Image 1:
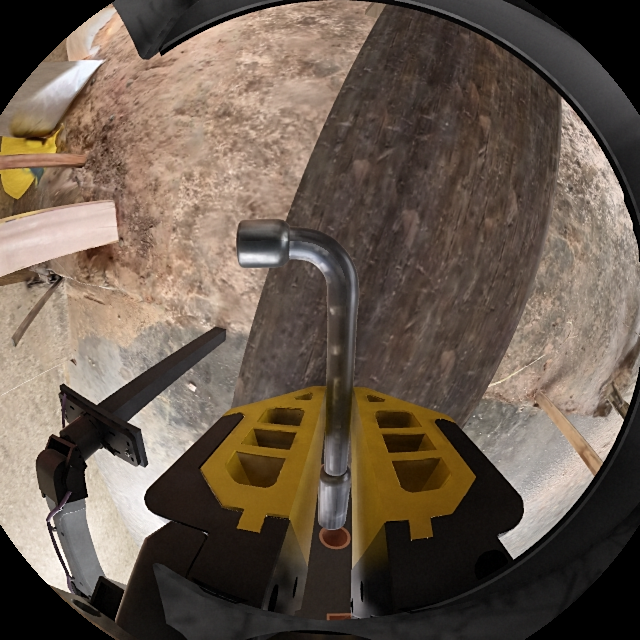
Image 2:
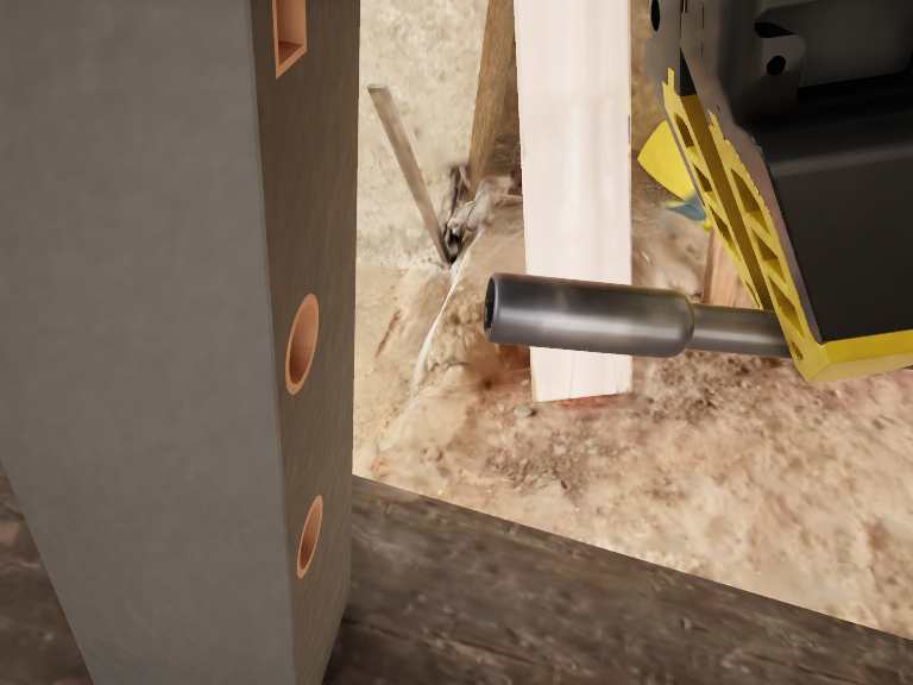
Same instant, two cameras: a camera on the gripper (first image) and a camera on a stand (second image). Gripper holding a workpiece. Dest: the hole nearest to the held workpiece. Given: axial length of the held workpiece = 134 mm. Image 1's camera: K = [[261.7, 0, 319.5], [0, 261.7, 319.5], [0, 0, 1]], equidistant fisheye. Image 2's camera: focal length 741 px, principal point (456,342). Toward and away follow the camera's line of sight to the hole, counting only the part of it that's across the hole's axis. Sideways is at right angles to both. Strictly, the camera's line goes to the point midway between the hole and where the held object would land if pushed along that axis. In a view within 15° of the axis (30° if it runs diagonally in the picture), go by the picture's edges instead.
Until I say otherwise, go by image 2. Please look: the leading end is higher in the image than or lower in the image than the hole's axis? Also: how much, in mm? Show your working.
Leading end at (488,306), hole at (303,344)
Gap along the axis ≈ 33.7 mm
Pushed straight in, it lands at (319,277)
Its miss has a component of 68.4 px toward the top of the picture
Scale that way ≈ 5.16 px/mm
Offset = 68.4 / 5.16 = 13.3 mm
So: 13.3 mm higher
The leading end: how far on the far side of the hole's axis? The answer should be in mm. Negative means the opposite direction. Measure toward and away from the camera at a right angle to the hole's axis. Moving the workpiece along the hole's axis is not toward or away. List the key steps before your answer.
Image 2: leading end at (488,306), hole at (303,344)
Image 1: leading end at (331,520), hole at (335,536)
Let g be the gap along the axis, d the offset away from image 2's camera, and s the offset downward in image 2
s ≈ -13.2 mm
In image 2 it looks 33.2 mm out along the axis: 0.97 g + 0.26 d + 0.01 s = 33.2
In image 1 it looks -5.6 mm across the axis (right is positive): -0.98 d + 0.19 s = -5.6
Solving: g = 33.5 mm, d = 3.2 mm
So: 3.2
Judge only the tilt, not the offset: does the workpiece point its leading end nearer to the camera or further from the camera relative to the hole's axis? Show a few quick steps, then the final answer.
If it were straight, the workpiece would be seen about 88° from end-on
It's seen about 100° from end-on
Its rear end leans 100 - 88 = 12° further from the camera, so its leading end points nearer to the camera
So: nearer
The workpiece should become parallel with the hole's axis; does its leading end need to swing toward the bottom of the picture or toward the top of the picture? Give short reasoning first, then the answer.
Leading end at (488,306)
50 mm back along its center line: (731,327)
If it were straight, that would be at (749,352)
The difference has a component of 24.6 px toward the top of the picture
At about 5.12 px/mm, that's 24.6 / 5.12 = 4.8 mm
Its rear end leans asin(4.8 / 50) = 6° that way, so its leading end points toward the bottom of the picture
So: up
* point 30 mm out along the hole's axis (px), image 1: (348,512)
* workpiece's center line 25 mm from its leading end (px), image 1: (332,490)
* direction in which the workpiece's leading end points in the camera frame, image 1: [0.01, 0.98, 0.20]
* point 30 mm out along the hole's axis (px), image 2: (456,371)
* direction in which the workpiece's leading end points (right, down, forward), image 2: [-0.99, -0.08, -0.13]
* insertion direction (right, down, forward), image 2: [-0.98, -0.17, 0.06]
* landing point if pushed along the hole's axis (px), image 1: (318,546)
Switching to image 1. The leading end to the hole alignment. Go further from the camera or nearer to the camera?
further
